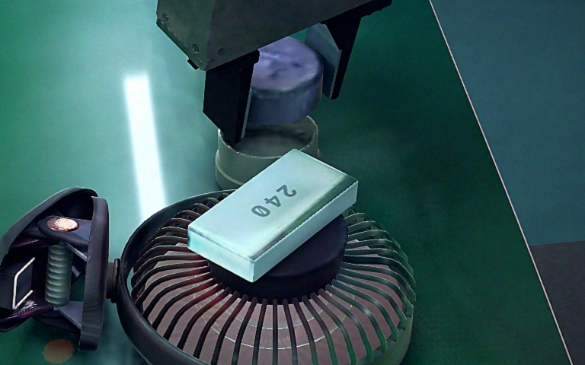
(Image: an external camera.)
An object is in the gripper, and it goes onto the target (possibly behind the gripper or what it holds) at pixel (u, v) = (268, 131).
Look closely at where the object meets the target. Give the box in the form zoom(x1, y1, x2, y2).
zoom(150, 30, 320, 200)
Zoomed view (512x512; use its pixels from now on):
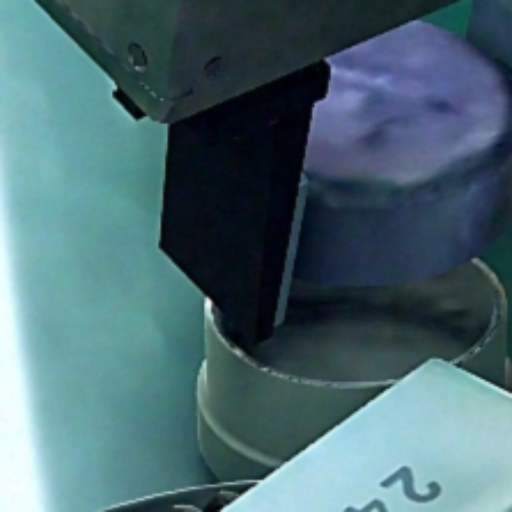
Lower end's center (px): [354, 188]
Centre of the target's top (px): [355, 305]
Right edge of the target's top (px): [508, 304]
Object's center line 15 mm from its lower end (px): [356, 123]
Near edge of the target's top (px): [356, 390]
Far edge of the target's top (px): [355, 224]
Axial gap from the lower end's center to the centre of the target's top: 28.8 mm
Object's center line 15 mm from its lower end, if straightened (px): [353, 120]
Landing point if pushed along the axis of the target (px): [355, 314]

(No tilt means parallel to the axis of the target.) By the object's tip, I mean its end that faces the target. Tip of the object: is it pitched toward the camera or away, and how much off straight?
Away, 4°

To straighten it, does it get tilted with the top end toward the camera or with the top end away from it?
Top away

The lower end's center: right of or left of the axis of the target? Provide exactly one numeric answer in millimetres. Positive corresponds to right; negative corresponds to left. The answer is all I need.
-0.1

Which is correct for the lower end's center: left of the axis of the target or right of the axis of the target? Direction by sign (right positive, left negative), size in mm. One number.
-0.1

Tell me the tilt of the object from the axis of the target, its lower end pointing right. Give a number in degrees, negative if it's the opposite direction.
-2

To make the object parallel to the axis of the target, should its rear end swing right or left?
Left

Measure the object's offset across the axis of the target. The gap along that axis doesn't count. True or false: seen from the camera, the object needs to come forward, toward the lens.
False

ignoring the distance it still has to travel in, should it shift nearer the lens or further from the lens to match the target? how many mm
further from the lens, 3.1 mm
